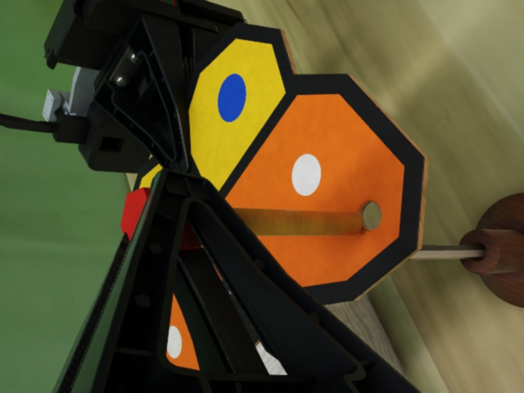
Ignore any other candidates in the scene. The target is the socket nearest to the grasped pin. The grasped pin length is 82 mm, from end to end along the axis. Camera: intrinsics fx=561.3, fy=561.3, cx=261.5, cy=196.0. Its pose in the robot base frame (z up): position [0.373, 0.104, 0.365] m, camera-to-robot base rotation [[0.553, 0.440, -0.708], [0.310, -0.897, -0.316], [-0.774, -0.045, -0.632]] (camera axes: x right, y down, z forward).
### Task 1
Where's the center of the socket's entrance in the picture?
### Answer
(369,215)
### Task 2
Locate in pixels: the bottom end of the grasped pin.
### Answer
(355,224)
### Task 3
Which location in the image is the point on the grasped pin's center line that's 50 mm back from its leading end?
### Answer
(238,222)
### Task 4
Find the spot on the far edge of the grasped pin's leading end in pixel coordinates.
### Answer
(346,223)
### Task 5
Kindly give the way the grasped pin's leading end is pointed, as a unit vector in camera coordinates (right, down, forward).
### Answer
[0.77, 0.04, 0.64]
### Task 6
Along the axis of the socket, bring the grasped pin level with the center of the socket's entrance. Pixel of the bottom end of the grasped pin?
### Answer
(360,224)
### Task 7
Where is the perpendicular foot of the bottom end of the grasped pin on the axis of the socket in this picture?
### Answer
(364,215)
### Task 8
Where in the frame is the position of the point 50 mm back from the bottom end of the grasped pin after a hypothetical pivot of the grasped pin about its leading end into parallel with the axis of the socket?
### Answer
(237,221)
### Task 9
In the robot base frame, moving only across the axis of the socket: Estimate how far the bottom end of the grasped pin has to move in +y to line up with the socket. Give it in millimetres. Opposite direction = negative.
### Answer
4
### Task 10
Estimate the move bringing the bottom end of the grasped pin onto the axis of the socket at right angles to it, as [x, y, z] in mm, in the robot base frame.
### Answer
[2.1, 4.3, 0.0]
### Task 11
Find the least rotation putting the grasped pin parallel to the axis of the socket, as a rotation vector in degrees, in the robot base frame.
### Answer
[0, 0, 0]
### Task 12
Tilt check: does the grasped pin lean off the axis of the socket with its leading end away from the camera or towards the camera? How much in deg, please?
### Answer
away, 0.4 deg
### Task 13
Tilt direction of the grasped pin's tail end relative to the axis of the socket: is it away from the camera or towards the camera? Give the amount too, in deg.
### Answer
towards, 0.4 deg
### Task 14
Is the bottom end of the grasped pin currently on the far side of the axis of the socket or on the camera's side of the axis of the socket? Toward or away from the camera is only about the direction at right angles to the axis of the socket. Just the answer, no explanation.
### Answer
far side
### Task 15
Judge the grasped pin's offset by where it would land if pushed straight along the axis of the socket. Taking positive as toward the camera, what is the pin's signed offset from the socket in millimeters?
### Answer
-4 mm
